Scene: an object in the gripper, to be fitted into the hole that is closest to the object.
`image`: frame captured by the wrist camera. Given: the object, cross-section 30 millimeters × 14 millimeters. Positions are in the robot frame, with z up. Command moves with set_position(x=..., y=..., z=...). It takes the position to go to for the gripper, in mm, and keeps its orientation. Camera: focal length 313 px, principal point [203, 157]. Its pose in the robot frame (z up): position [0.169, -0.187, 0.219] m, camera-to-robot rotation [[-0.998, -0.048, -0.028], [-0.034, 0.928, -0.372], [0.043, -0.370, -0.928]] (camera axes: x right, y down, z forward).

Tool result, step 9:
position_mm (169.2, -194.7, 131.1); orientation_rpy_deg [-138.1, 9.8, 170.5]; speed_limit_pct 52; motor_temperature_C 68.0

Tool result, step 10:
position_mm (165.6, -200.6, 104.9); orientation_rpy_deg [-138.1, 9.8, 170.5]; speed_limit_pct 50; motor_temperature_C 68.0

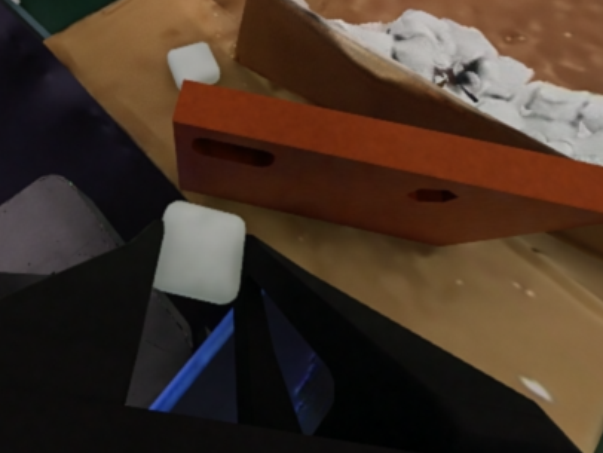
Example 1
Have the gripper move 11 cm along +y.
set_position(x=165.6, y=-90.6, z=104.9)
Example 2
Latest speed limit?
50%
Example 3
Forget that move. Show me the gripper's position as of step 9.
(169.2, -194.7, 131.1)
